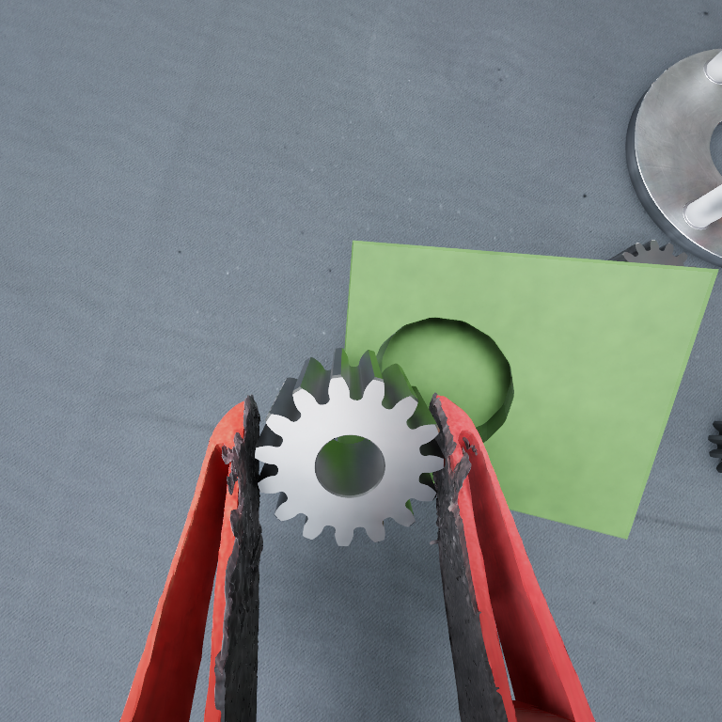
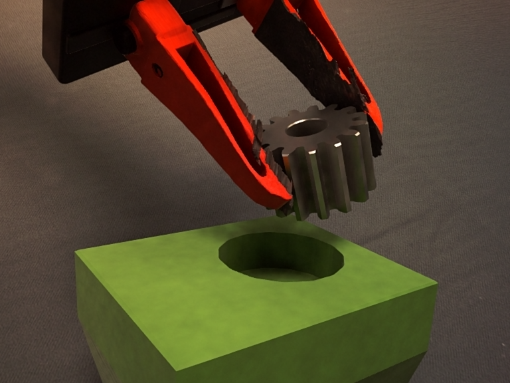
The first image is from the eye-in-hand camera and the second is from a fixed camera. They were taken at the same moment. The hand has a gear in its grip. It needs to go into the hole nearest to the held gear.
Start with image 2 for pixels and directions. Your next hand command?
Swing the gear's tail end 14 deg right and 14 deg away from the camera, pivoting on its leading end. Move the gear 11.7 mm left and 20.1 mm towards the camera. Then push it straight in.
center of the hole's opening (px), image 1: (437, 388)
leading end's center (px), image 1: (349, 419)
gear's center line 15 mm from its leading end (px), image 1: (349, 444)
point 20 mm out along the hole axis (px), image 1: (428, 411)
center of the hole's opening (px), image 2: (281, 254)
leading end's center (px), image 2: (318, 190)
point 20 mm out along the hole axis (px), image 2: (284, 199)
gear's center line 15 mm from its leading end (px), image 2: (311, 154)
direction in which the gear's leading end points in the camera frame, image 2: [0.22, 0.86, 0.46]
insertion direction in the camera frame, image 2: [-0.05, 0.96, 0.27]
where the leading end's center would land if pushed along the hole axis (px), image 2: (314, 236)
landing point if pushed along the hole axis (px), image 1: (367, 397)
